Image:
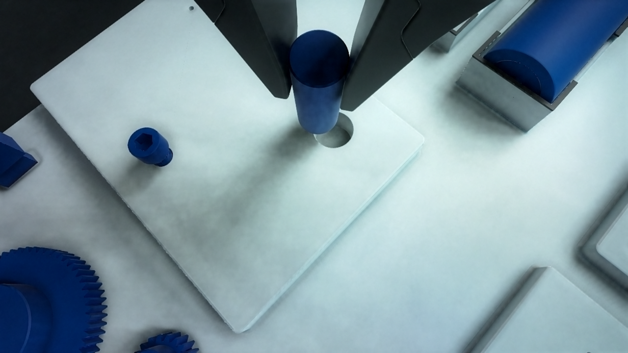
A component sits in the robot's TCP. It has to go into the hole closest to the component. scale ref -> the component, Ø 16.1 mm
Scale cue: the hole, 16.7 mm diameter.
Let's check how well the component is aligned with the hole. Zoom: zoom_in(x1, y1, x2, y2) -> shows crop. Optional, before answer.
zoom_in(230, 0, 440, 210)
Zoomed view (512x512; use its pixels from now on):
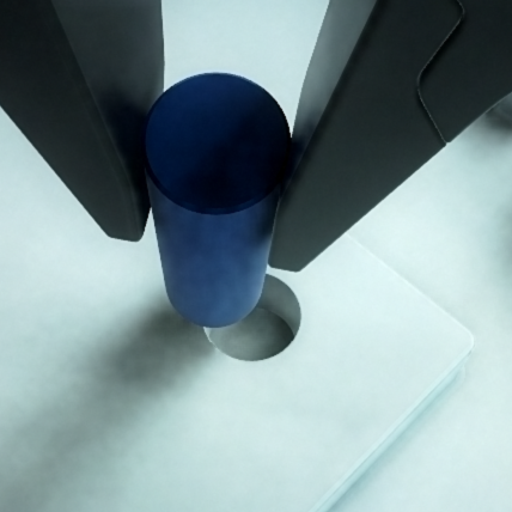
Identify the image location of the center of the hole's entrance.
(251, 315)
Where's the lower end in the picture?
(214, 280)
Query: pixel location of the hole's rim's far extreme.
(249, 271)
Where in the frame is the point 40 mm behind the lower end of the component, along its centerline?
(215, 177)
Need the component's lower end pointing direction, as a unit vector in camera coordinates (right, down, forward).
[0.01, 0.13, 0.99]
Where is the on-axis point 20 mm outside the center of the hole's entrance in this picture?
(251, 255)
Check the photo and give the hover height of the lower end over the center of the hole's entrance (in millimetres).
8 mm
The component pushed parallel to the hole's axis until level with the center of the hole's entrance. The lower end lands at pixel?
(215, 303)
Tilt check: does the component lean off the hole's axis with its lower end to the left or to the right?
Left
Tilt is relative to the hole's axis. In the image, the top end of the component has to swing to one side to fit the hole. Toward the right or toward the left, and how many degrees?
Toward the left, 2°
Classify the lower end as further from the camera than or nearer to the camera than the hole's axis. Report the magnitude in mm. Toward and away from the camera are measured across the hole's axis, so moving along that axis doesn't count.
Further, 3 mm
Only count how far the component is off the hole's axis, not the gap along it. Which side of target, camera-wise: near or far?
Far.
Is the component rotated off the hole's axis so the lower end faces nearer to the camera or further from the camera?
Further
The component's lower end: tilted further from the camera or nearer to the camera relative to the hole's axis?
Further
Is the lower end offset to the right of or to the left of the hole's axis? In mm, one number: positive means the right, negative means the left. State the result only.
-6
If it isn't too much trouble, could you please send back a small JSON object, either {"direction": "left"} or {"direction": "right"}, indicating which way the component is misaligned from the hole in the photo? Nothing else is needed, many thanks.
{"direction": "left"}
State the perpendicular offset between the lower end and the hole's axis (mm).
7 mm
